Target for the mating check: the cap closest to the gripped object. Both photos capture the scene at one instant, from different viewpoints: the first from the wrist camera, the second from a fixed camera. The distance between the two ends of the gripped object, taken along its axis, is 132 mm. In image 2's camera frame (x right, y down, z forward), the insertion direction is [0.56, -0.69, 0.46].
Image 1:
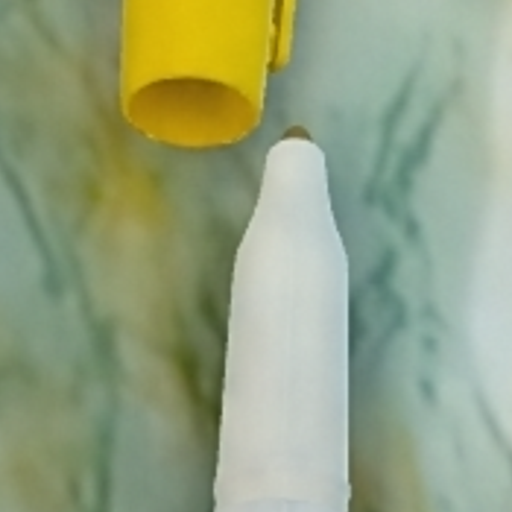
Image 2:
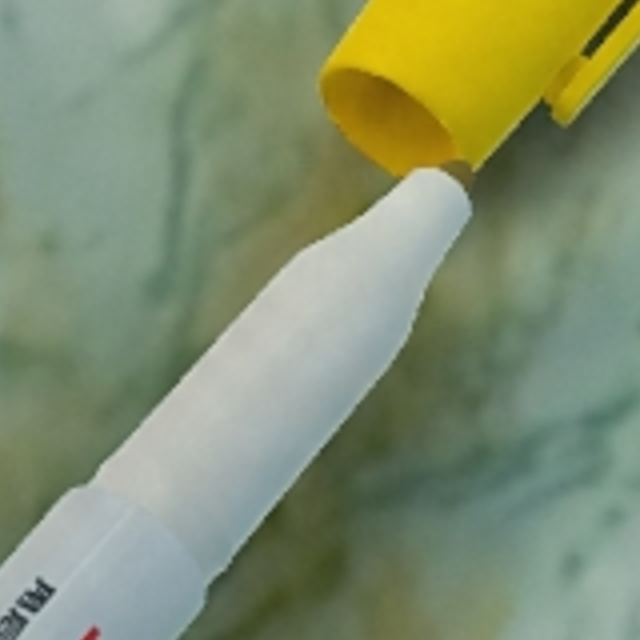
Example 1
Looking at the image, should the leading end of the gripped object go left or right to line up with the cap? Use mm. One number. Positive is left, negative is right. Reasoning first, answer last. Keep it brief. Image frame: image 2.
Leading end at [467, 164], cap at [392, 127]
Gap along the axis ≈ 2.3 mm
Pushed straight in, it lands at [489, 136]
Its miss has a component of 81.9 px right
Scale that way ≈ 17.35 px/mm
Offset = 81.9 / 17.35 = 4.7 mm
So: 4.7
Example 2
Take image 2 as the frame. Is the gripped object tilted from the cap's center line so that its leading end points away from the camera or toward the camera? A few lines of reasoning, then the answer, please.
If it were straight, the gripped object would be seen about 63° from end-on
It's seen about 61° from end-on
Its back end leans 63 - 61 = 2° toward the camera, so its leading end points away from the camera
So: Away
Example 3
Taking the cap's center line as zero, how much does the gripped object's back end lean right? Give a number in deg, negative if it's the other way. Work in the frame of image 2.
-2
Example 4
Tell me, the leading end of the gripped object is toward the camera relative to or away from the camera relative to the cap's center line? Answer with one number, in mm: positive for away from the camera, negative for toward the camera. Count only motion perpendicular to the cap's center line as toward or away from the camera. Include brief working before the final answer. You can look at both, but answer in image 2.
Image 2: leading end at [467, 164], cap at [392, 127]
Image 1: leading end at [297, 126], cap at [191, 112]
Let g be the gap along the axis, d the offset away from image 2's camera, and s the offset to the right in image 2
s ≈ 4.7 mm
In image 2 it looks -1.0 mm out along the axis: 0.89 g + 0.45 d = -1.0
In image 1 it looks 7.9 mm across the axis (right is positive): -0.6 d + 0.8 s = 7.9
Solving: g = 2.4 mm, d = -6.9 mm
So: -6.9
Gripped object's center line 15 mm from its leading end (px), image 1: [289, 300]
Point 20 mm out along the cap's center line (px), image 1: [174, 350]
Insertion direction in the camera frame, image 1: [0.03, -0.87, 0.50]
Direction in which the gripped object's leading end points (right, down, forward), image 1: [0.02, -0.84, 0.55]
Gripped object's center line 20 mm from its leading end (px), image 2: [265, 398]
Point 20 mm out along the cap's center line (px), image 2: [197, 372]
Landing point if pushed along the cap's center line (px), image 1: [298, 101]
